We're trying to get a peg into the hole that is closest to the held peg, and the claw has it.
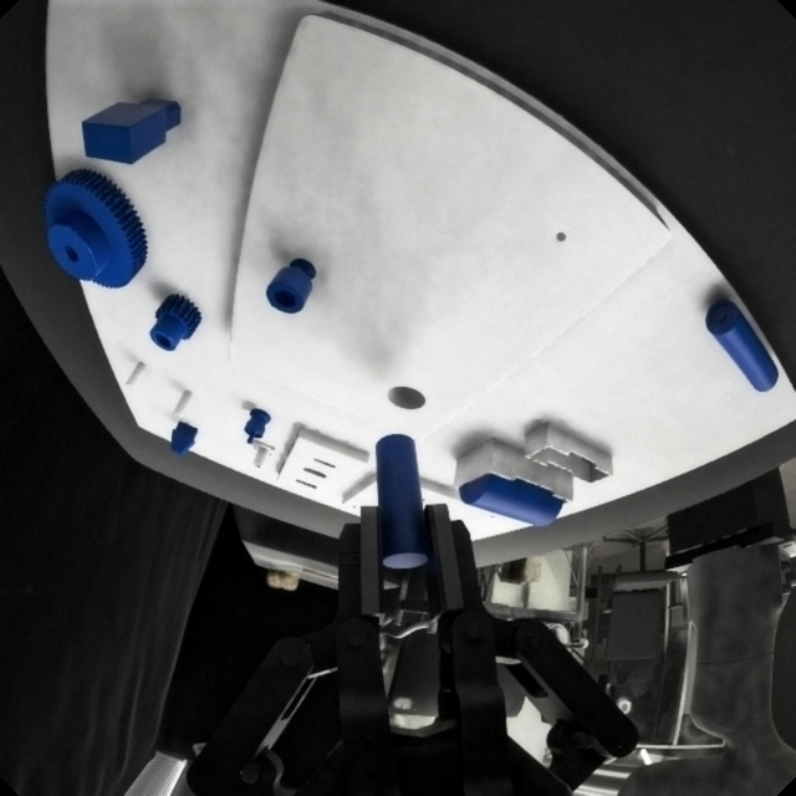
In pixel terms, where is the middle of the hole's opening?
x=406, y=398
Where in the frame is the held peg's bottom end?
x=395, y=445
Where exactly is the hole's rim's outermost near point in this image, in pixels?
x=408, y=387
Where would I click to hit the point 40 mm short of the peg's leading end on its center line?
x=403, y=537
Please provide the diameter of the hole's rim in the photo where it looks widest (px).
39 px
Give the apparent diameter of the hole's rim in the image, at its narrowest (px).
21 px
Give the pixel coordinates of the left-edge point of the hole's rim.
x=387, y=394
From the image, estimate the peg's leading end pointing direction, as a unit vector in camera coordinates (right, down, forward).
[-0.07, -0.71, 0.70]
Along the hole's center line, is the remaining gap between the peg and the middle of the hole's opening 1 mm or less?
no
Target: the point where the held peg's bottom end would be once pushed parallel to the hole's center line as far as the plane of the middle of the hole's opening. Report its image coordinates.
x=406, y=398
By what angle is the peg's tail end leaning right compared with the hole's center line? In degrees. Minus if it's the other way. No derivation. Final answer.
14
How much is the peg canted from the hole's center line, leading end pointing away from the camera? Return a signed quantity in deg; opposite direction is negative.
13
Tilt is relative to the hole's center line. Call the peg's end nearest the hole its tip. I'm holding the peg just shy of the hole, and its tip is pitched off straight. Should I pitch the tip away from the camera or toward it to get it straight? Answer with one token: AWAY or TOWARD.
TOWARD
